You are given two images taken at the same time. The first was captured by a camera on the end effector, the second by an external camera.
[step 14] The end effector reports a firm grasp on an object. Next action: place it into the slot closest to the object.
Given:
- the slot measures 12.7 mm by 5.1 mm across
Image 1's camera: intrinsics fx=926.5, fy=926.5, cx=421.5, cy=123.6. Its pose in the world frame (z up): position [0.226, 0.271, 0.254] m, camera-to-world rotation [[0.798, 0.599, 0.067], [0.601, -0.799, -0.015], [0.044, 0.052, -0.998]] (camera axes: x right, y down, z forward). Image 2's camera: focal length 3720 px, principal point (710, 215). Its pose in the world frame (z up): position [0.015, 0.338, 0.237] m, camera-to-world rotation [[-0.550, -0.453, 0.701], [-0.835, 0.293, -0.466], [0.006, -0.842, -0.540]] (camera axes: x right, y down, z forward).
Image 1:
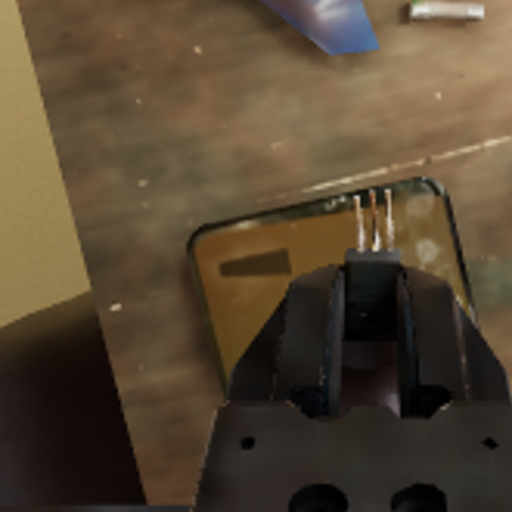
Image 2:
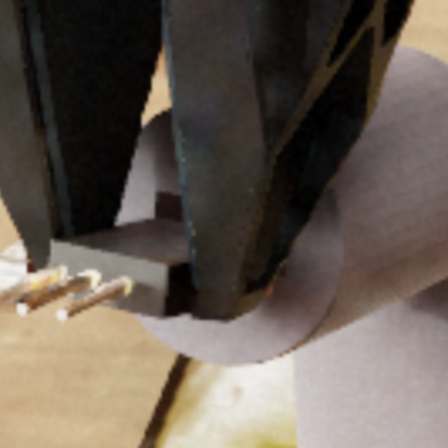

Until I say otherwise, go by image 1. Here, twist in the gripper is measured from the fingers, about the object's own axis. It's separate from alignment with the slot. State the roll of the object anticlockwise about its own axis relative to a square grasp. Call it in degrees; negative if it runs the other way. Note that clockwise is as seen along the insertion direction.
0
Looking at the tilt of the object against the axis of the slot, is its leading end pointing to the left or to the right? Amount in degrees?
1° left
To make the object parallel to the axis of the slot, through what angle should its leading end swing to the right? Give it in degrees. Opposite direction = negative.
1
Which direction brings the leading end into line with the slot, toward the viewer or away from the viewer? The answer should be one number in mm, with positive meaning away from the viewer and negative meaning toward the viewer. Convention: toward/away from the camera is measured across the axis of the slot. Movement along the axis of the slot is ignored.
-1.6
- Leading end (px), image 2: (214, 255)
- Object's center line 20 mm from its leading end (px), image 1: (370, 242)
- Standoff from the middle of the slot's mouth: 1.2 mm
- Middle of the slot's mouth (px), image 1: (367, 333)
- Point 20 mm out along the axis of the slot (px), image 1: (368, 248)
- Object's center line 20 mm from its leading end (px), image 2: (95, 285)
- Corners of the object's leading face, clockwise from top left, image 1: (339, 316), (395, 317), (395, 331), (338, 330)
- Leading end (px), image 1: (367, 323)
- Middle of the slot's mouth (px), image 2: (220, 234)
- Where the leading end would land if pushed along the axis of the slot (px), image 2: (220, 252)
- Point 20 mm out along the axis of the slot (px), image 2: (107, 278)
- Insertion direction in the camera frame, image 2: [0.32, -0.17, 0.93]
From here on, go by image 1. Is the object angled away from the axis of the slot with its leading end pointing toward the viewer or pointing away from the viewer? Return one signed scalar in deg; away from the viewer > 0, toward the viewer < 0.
3
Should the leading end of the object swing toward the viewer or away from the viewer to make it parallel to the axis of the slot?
Toward
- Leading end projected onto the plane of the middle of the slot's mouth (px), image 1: (367, 328)
